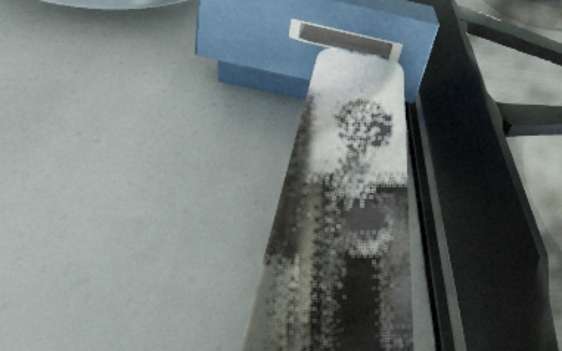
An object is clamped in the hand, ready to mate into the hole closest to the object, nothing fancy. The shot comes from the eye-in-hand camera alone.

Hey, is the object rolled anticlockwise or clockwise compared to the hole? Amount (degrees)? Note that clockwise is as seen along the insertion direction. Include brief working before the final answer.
Across its leading end, its midline runs from [328, 47] to [394, 60]
Matched to the hole, that would run from [328, 46] to [394, 60]
So it's rolled about 1° anticlockwise
=> 1° anticlockwise
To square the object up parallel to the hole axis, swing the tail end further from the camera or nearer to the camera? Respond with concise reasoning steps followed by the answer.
If it were straight, the object would be seen about 24° from end-on
It's seen about 38° from end-on
Its tail end leans 38 - 24 = 14° further from the camera, so its leading end points nearer to the camera
=> nearer
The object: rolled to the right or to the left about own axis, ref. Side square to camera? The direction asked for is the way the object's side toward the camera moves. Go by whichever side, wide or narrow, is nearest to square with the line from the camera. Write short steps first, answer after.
Across its leading end, its midline runs from [328, 47] to [394, 60]
Square to the camera, that would run from [327, 50] to [395, 57]
So it's rolled about 5° to the right
=> right
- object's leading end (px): [361, 53]
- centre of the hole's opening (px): [345, 41]
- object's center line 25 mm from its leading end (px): [356, 103]
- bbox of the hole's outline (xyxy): [297, 22, 393, 59]
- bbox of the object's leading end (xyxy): [327, 46, 395, 61]
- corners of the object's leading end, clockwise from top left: [328, 46], [395, 58], [394, 61], [327, 48]
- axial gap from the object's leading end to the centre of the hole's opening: 9.6 mm
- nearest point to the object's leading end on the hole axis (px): [343, 51]
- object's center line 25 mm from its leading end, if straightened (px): [357, 86]
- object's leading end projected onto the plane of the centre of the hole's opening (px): [363, 43]
